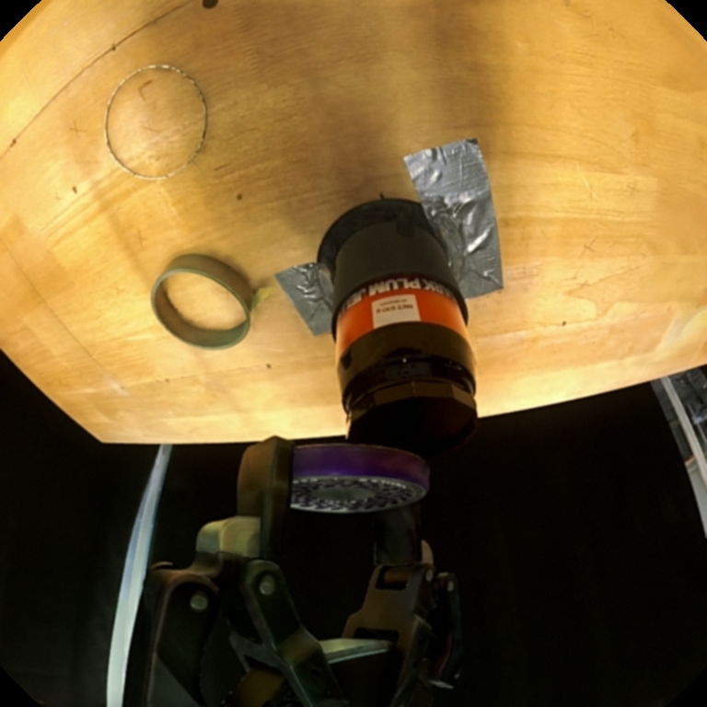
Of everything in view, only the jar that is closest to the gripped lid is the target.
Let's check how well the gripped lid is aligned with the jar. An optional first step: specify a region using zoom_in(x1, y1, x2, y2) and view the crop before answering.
zoom_in(100, 180, 540, 620)
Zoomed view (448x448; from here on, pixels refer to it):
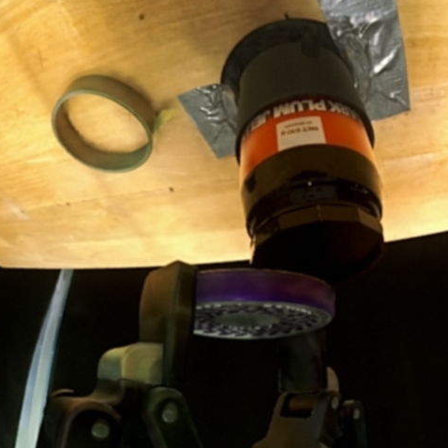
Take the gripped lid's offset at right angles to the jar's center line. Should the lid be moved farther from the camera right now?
Yes
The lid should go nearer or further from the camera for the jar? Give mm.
Further, 9.1 mm.
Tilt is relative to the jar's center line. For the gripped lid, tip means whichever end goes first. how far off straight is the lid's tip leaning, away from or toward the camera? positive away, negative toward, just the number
-5°
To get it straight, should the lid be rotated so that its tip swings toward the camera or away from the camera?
Away from the camera
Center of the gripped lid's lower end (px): [246, 300]
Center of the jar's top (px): [319, 259]
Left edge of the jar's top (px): [250, 263]
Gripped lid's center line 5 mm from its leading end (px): [246, 313]
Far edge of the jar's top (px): [315, 287]
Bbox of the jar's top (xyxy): [251, 220, 386, 286]
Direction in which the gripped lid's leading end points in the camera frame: [-0.01, -0.79, 0.62]
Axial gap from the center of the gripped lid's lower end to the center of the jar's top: 21.1 mm
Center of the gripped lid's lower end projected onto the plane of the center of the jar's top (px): [247, 253]
